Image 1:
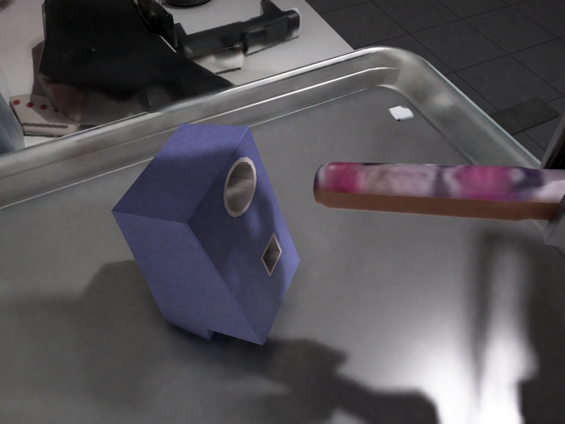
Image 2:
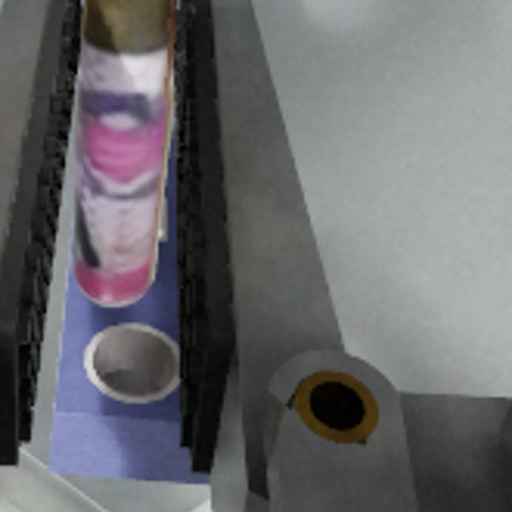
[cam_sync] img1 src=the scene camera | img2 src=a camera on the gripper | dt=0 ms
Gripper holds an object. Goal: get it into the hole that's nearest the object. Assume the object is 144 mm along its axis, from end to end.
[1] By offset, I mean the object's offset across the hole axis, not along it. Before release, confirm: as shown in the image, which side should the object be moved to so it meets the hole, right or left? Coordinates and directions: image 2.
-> Right

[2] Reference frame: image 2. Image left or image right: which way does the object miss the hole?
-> Image left

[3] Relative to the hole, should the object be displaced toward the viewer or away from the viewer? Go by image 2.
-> Toward the viewer

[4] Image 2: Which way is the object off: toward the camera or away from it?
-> Away from the camera, 1.7 mm.

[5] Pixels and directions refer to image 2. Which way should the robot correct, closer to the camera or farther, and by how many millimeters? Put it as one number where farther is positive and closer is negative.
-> -1.7 mm

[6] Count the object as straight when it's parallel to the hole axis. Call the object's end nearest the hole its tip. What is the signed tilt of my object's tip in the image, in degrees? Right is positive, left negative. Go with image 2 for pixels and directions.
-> 3.2°
